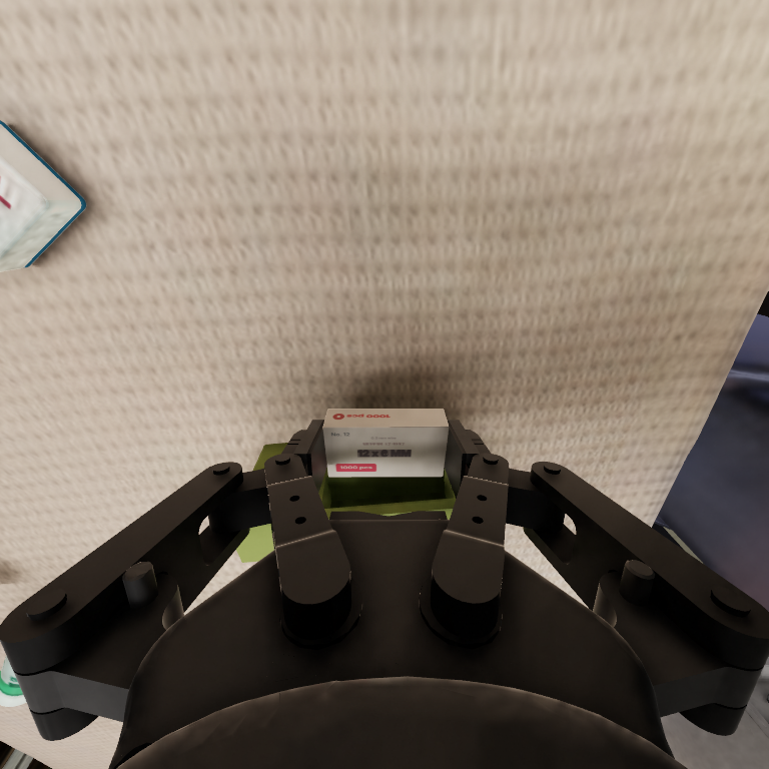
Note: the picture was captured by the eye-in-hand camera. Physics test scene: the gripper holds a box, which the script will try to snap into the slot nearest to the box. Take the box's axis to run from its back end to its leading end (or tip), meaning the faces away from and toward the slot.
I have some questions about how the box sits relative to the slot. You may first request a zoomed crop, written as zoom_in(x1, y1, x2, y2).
zoom_in(310, 380, 520, 590)
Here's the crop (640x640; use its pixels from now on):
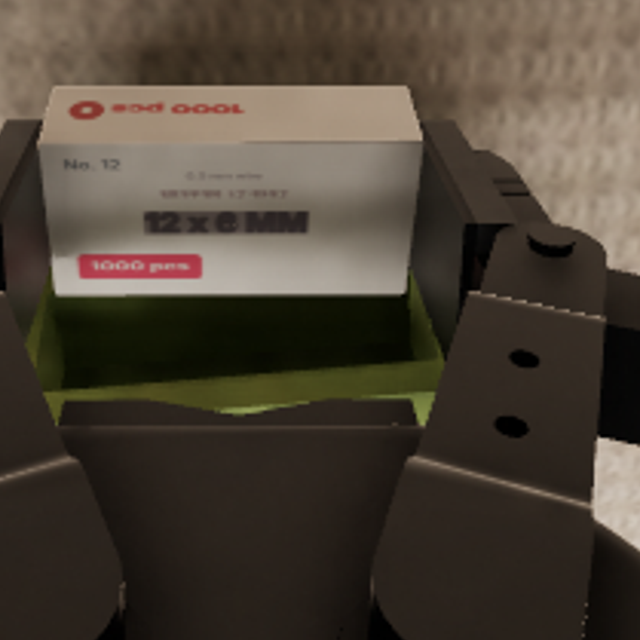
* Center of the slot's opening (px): (232, 324)
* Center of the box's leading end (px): (229, 262)
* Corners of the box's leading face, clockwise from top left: (67, 231), (391, 231), (405, 296), (54, 297)
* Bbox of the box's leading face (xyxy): [54, 231, 405, 297]
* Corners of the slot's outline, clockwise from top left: (47, 293), (411, 262), (440, 359), (30, 393)
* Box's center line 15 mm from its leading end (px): (230, 190)
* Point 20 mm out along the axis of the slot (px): (222, 225)
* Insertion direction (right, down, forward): [0.07, 0.88, 0.48]
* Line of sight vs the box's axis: 47°
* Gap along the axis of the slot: 3.2 mm
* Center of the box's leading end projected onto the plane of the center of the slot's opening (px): (231, 277)
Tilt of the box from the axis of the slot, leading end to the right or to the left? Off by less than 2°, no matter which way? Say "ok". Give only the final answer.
Left
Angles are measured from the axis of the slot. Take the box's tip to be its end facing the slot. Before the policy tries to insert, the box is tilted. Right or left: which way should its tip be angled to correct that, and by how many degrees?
Right, 4 degrees
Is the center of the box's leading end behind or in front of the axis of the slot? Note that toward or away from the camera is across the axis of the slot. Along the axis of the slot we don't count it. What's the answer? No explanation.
Behind
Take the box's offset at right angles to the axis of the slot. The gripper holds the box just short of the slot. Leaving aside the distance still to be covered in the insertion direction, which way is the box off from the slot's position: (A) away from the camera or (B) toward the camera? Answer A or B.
A
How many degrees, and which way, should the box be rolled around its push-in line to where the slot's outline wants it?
2° counterclockwise.
